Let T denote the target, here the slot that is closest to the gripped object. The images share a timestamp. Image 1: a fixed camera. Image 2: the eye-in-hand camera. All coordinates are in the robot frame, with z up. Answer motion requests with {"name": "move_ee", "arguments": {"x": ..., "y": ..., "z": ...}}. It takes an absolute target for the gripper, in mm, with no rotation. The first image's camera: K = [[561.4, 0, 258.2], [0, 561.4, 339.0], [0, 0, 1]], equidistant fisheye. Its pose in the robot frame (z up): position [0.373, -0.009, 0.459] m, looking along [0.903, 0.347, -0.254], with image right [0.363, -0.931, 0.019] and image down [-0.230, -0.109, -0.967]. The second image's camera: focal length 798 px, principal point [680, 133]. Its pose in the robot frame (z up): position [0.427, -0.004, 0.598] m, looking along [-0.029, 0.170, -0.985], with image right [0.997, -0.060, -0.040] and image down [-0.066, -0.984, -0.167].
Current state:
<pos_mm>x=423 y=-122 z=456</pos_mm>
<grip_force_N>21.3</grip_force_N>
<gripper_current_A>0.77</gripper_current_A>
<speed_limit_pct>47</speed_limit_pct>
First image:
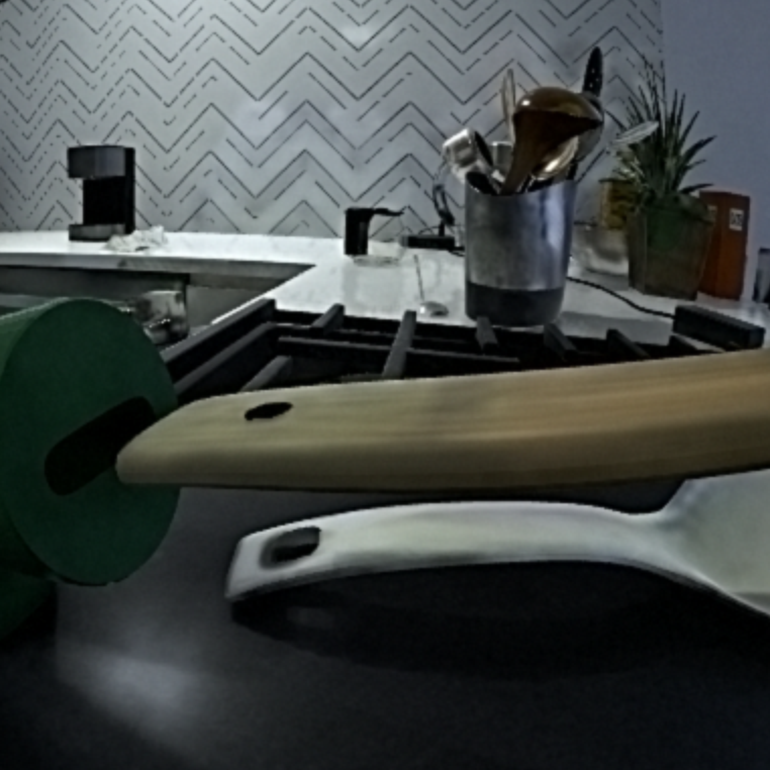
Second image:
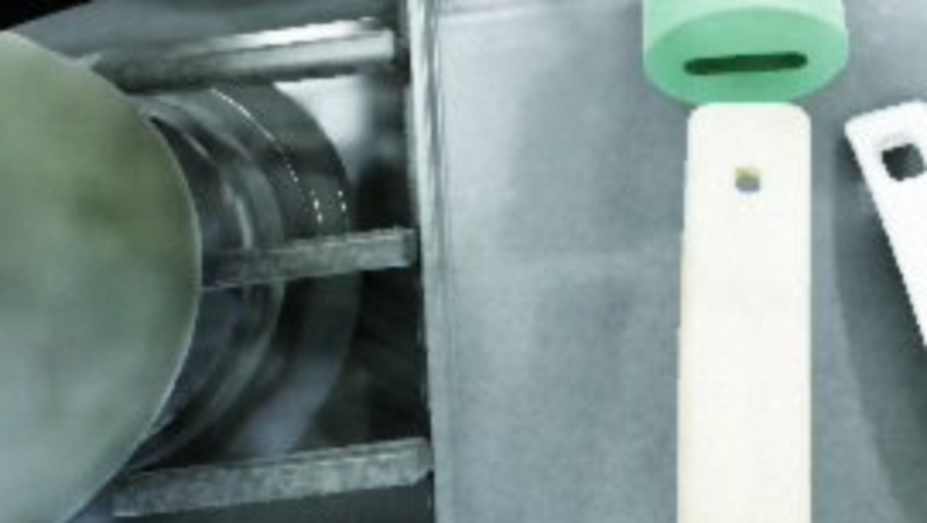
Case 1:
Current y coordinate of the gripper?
-122 mm
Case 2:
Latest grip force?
21.3 N
